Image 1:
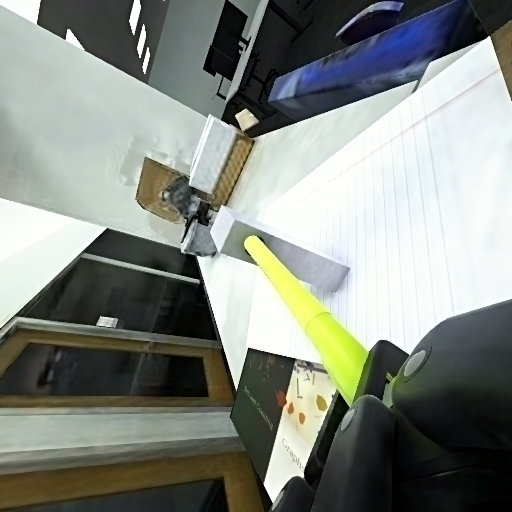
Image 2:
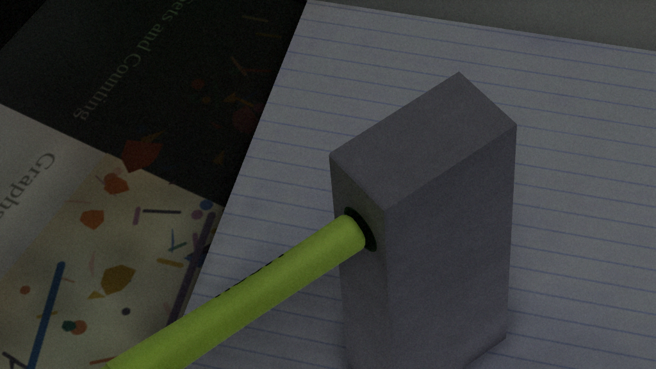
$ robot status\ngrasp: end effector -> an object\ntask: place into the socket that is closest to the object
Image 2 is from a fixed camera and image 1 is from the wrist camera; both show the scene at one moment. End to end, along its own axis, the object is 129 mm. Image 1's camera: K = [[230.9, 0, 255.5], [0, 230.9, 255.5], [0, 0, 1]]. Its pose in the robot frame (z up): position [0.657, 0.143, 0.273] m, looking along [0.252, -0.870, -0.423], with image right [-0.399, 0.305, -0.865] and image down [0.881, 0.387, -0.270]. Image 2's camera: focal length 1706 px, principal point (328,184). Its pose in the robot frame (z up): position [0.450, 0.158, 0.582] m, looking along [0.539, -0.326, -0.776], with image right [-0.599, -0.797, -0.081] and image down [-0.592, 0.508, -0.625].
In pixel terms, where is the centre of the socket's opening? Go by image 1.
(255,246)
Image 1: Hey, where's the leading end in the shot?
(251,242)
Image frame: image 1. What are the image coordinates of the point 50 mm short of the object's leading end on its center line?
(287,286)
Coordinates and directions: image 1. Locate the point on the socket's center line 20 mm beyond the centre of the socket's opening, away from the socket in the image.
(265,258)
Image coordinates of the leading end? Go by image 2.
(357,228)
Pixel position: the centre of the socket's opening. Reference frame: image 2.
(360,229)
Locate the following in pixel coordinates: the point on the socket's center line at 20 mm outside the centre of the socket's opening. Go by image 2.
(302,267)
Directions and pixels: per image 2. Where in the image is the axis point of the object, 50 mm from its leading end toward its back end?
(202,328)
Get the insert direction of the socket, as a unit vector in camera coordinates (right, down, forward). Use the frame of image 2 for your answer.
[0.80, -0.51, 0.33]
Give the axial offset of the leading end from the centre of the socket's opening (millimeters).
2.4 mm
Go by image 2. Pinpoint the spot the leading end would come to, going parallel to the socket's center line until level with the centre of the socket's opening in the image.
(364,223)
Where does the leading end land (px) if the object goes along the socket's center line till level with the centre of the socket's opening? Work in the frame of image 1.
(250,240)
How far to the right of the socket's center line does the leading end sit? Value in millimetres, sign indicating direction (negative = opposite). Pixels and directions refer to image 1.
-3.6
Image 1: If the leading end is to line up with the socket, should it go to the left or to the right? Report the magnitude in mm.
right, 3.6 mm
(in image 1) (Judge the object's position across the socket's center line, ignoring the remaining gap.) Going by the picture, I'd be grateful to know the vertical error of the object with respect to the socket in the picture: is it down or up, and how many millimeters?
Up, 4.4 mm
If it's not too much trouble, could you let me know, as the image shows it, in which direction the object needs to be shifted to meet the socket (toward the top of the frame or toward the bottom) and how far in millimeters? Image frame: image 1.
Toward the bottom of the frame, 4.4 mm
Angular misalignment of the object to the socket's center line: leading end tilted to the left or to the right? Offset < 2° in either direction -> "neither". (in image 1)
left
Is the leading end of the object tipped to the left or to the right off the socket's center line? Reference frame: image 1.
left
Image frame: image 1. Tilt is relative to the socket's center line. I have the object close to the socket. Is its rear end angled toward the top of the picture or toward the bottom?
Bottom
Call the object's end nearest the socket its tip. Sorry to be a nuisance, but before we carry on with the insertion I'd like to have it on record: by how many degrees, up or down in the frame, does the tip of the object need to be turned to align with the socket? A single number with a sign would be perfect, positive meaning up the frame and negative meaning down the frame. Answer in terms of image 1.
-6.9°
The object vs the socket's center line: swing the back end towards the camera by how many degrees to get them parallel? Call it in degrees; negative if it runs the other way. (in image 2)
+8.1
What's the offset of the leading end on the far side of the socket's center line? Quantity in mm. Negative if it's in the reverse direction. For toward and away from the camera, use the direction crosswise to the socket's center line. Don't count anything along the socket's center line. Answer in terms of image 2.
-5.6
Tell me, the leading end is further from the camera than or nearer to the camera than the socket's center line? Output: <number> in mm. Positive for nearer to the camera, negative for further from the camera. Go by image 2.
+5.6
